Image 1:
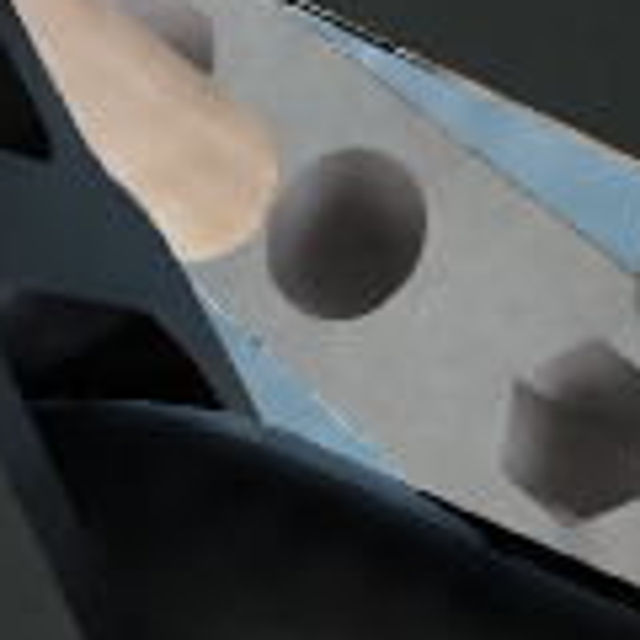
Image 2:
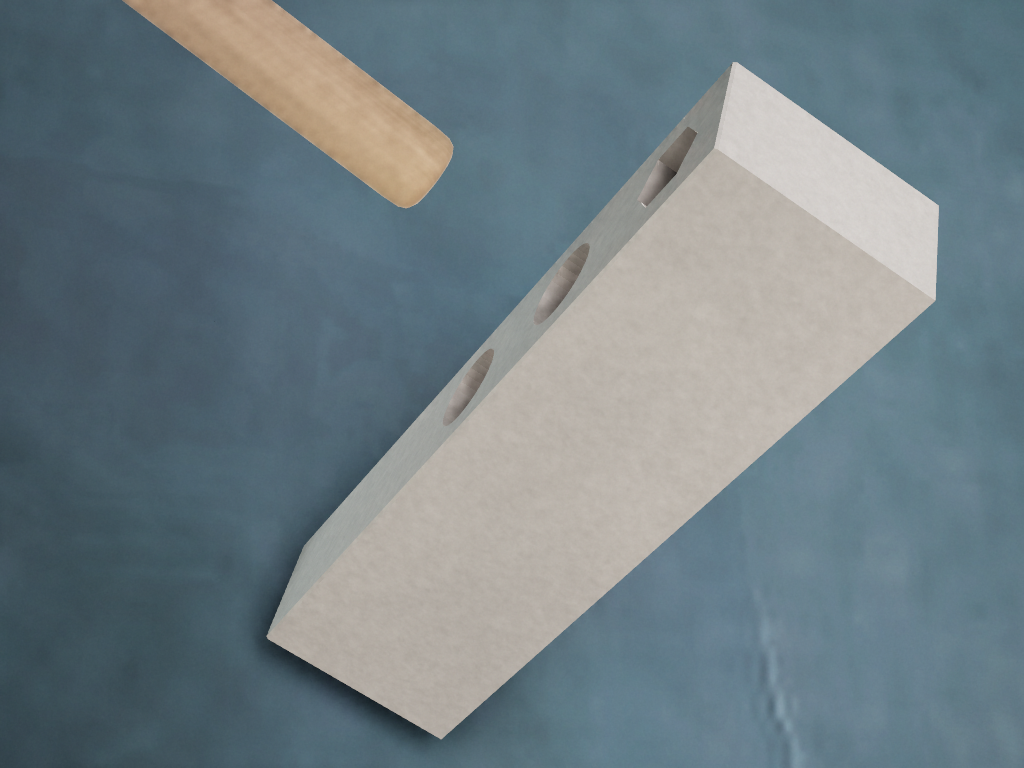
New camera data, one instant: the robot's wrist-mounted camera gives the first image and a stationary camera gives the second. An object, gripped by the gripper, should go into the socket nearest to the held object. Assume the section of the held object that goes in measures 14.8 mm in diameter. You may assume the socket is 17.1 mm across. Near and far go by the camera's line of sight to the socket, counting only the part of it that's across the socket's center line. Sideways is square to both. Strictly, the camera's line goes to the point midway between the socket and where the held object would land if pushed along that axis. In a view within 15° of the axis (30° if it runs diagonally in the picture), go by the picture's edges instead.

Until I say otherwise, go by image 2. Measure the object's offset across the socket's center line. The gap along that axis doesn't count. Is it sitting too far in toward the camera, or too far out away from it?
Too far in toward the camera
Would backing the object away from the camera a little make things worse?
No
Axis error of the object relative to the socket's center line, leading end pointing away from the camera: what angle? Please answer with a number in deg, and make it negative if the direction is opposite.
+1
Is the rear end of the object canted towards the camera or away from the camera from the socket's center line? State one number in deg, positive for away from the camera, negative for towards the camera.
-1
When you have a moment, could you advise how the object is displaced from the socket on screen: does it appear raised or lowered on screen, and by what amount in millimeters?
Raised, 2.9 mm
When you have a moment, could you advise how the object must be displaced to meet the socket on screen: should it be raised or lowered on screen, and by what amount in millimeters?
Lowered, 2.9 mm
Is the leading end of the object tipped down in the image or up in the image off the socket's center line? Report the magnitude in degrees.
down, 4°
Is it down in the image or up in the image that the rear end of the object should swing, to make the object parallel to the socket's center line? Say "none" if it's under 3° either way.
down
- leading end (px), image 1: (209, 185)
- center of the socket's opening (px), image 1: (345, 232)
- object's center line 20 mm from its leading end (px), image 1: (100, 111)
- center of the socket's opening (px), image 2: (561, 283)
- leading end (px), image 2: (432, 179)
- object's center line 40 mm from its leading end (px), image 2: (239, 32)
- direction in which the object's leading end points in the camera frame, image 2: [0.78, 0.57, 0.25]
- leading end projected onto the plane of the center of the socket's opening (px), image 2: (575, 273)
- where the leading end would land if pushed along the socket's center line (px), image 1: (365, 287)
